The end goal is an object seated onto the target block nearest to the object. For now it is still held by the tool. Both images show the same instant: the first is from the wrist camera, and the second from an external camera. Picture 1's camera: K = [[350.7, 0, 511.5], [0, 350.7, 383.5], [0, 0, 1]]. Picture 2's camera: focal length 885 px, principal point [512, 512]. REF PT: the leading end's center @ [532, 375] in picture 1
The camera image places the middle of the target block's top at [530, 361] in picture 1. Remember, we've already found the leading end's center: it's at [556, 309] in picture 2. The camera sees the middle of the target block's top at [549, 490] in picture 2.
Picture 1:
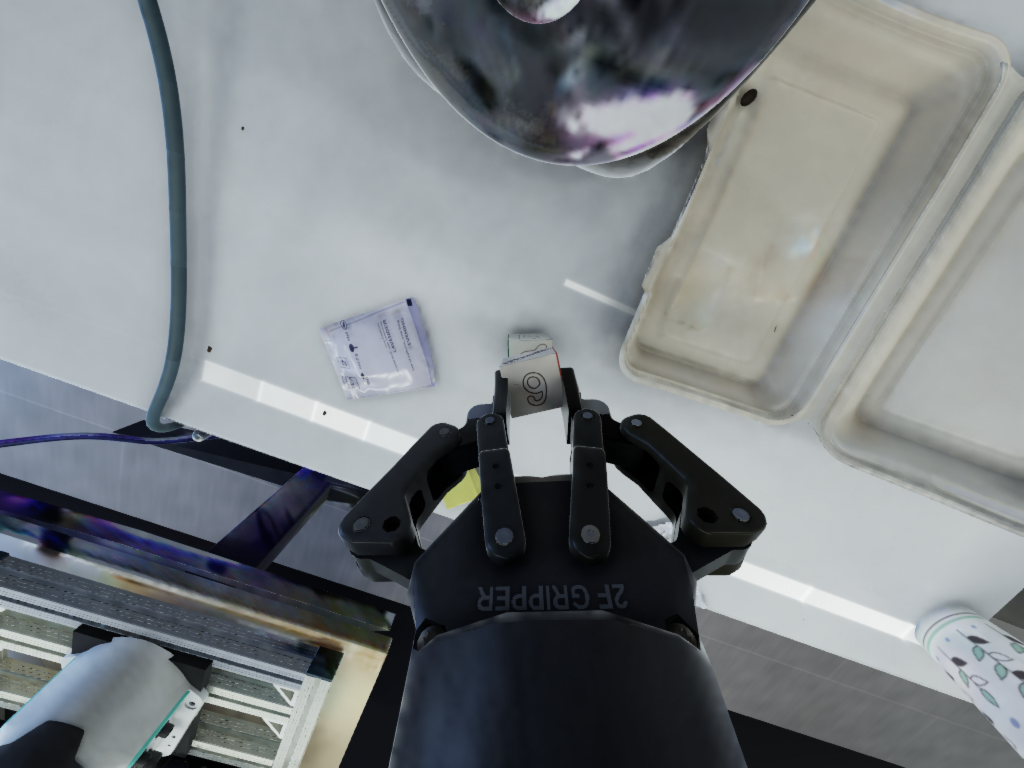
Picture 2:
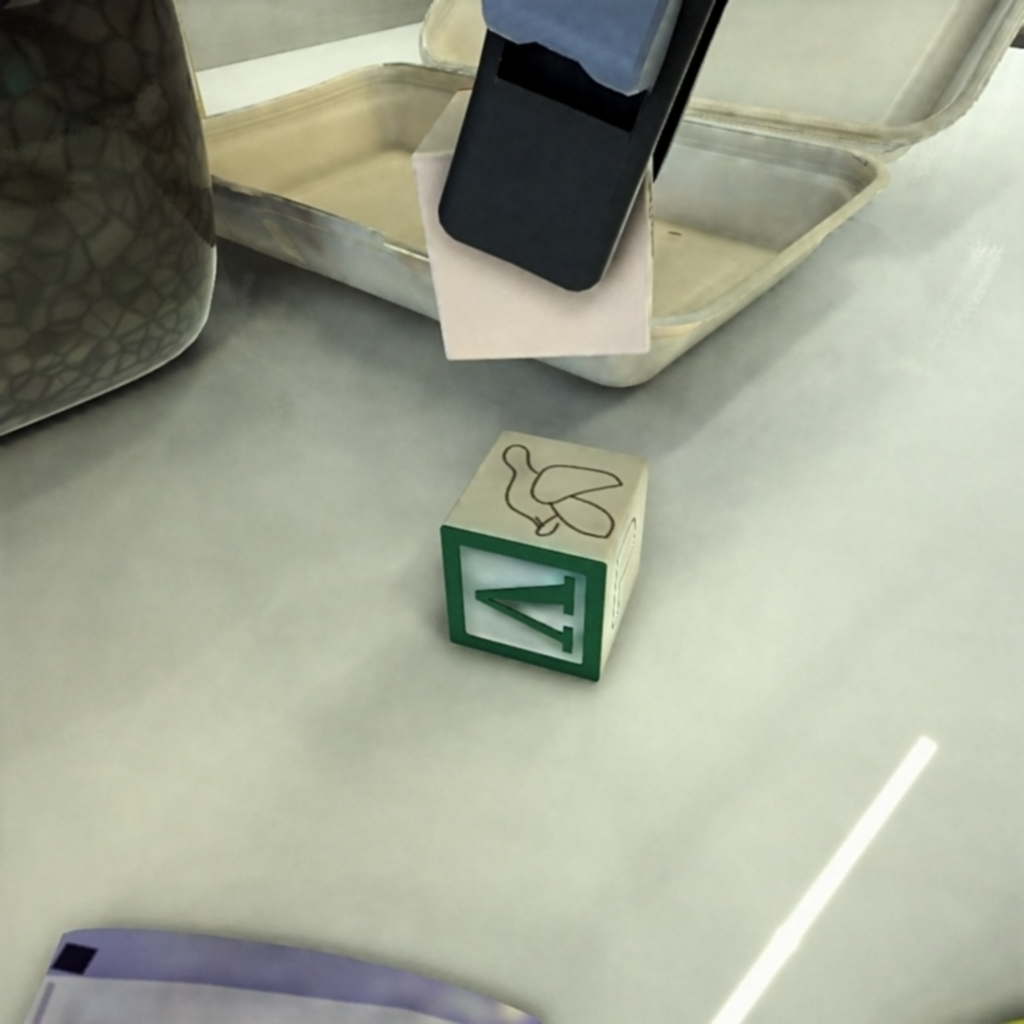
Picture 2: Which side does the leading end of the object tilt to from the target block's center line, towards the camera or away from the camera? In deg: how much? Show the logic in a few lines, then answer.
If it were straight, the object would be seen about 63° from end-on
It's seen about 64° from end-on
Its rear end leans 64 - 63 = 1° away from the camera, so its leading end points towards the camera
Answer: Towards, 1 degree

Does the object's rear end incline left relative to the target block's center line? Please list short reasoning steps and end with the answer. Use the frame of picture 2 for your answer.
Leading end at [556, 309]
10 mm back along its center line: [551, 246]
If it were straight, that would be at [557, 247]
The difference has a component of 6.7 px left
At about 6.84 px/mm, that's 6.7 / 6.84 = 1.0 mm
Its rear end leans asin(1.0 / 10) = 6° that way, so its leading end points right
Answer: Yes

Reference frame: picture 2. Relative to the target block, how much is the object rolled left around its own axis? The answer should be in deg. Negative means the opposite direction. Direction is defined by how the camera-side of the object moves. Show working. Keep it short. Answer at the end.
Across its leading end, its midline runs from [465, 313] to [652, 305]
Matched to the target block, that would run from [470, 304] to [649, 314]
So it's rolled about 12° right
Answer: -12

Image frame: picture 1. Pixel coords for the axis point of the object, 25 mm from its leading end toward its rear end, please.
[534, 384]

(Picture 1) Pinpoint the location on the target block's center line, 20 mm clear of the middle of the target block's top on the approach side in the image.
[531, 368]

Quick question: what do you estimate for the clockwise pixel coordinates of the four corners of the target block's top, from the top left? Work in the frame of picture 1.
[507, 340], [553, 339], [552, 381], [508, 382]

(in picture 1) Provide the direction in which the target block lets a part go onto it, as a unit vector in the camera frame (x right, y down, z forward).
[0.02, -0.29, 0.96]

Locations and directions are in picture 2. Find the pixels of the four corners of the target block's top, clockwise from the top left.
[502, 427], [652, 456], [607, 566], [437, 526]

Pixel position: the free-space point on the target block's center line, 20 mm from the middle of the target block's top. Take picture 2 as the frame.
[550, 394]

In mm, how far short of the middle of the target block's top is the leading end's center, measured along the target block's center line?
35.3 mm

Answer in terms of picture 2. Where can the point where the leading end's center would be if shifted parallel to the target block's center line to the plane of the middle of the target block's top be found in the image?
[554, 490]

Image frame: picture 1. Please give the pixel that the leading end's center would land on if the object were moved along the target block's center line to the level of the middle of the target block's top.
[530, 362]
